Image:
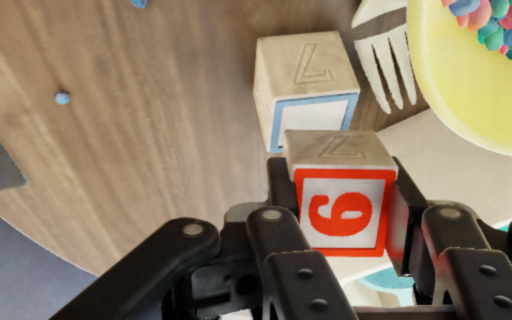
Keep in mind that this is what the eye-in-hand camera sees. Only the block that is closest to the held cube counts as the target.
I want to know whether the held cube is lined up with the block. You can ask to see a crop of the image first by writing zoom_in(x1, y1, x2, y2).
zoom_in(180, 40, 440, 300)
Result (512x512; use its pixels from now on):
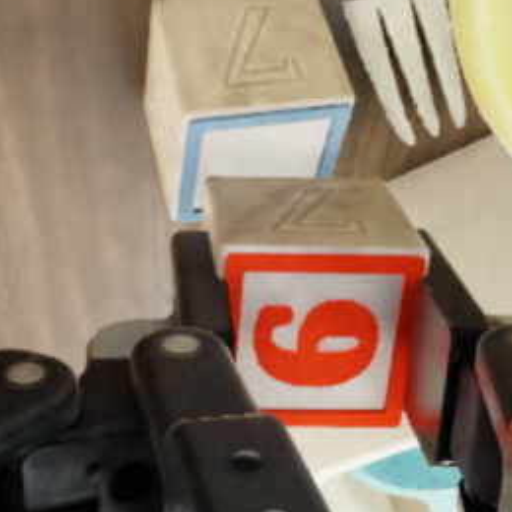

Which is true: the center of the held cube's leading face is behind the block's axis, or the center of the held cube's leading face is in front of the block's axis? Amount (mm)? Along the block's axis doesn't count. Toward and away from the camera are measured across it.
behind, 5 mm

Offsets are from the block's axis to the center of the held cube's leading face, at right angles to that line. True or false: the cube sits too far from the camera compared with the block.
True

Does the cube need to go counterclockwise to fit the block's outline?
Yes

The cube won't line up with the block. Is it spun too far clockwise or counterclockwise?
It's spun 2° too far clockwise.

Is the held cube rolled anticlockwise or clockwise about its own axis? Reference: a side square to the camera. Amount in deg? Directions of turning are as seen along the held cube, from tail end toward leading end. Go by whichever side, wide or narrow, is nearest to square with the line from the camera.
clockwise, 22°

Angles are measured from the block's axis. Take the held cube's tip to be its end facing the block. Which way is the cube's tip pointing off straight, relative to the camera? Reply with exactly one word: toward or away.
away

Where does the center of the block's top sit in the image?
(260, 168)

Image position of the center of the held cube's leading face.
(286, 257)

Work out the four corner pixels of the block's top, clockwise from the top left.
(188, 123), (355, 105), (321, 206), (175, 224)

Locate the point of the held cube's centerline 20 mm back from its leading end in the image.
(306, 312)

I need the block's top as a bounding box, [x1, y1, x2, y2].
[175, 105, 355, 224]

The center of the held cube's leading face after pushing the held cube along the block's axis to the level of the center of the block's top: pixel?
(263, 184)

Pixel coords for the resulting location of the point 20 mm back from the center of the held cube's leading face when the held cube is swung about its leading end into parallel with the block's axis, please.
(319, 360)
